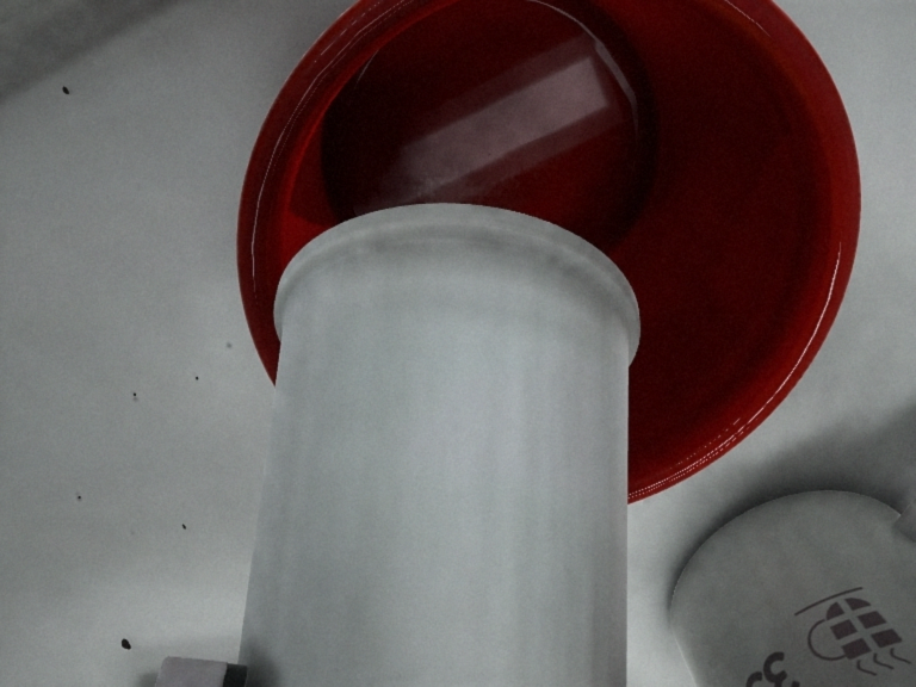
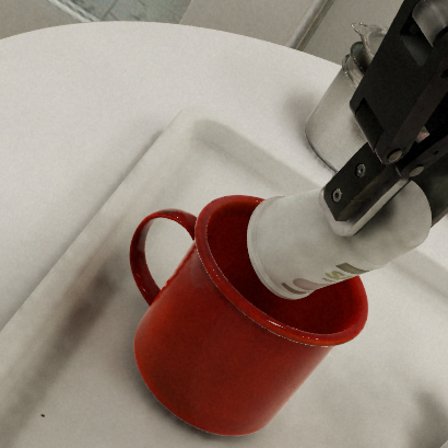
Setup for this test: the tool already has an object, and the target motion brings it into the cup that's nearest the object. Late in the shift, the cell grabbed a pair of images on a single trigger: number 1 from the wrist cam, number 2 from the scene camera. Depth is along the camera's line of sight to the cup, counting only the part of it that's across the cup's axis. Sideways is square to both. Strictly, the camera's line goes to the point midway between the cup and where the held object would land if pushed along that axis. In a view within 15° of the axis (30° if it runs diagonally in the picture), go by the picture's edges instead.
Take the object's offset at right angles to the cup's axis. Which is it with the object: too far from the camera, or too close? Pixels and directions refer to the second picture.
Too close to the camera, 15.1 mm.
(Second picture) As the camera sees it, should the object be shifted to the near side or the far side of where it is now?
the far side
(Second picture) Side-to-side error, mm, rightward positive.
-5.2 mm
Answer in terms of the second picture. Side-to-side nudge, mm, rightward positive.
5.2 mm
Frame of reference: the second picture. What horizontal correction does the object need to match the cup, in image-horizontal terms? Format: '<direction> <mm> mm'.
right 5.2 mm
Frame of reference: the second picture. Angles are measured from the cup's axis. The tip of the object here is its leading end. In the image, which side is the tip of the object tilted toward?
Left
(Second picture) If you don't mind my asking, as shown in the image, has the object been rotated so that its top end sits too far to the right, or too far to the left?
Its top end sits 26° too far to the right.
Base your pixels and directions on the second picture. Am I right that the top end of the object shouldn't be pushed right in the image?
Yes
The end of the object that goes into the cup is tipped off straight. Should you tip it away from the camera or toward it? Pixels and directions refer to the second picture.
toward
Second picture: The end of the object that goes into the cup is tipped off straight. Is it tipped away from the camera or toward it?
away
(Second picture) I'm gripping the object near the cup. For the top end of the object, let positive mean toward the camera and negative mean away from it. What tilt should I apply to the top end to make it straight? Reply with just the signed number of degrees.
-18
